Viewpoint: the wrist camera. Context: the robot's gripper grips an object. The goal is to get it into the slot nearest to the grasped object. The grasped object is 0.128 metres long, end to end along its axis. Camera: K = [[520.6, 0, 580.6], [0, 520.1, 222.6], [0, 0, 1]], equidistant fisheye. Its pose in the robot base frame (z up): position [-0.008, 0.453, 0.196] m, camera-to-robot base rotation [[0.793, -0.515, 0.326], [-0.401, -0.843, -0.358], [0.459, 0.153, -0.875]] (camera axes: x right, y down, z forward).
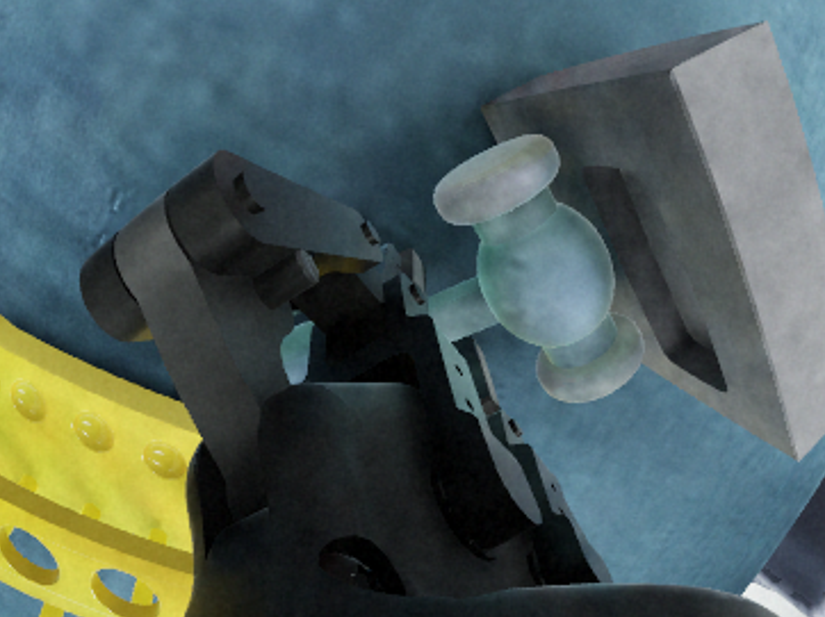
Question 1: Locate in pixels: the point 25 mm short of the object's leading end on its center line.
(525, 284)
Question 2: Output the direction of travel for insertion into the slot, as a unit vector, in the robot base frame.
[1.00, 0.00, 0.00]
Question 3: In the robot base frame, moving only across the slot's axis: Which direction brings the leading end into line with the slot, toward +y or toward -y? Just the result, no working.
-y
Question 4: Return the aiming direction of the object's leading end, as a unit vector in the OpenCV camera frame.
[0.91, -0.40, -0.07]
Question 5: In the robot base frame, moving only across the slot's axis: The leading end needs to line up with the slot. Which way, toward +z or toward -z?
+z
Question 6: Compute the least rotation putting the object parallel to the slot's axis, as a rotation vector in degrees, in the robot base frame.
[0, 25, 0]
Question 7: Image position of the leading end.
(607, 248)
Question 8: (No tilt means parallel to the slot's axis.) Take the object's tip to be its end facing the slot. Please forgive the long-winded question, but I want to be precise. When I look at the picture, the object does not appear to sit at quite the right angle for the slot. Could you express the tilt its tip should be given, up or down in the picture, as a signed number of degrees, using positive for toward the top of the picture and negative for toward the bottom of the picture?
+12°
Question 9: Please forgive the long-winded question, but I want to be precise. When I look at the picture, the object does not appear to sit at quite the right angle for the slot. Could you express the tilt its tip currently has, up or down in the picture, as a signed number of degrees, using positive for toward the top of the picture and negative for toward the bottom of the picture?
-12°
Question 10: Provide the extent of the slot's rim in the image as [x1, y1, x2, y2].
[574, 163, 734, 399]
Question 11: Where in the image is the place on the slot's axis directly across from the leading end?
(639, 298)
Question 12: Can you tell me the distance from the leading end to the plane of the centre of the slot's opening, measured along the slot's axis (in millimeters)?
6.6 mm
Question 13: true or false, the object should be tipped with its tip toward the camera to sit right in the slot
false
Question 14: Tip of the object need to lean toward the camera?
No
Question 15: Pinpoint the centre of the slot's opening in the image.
(657, 285)
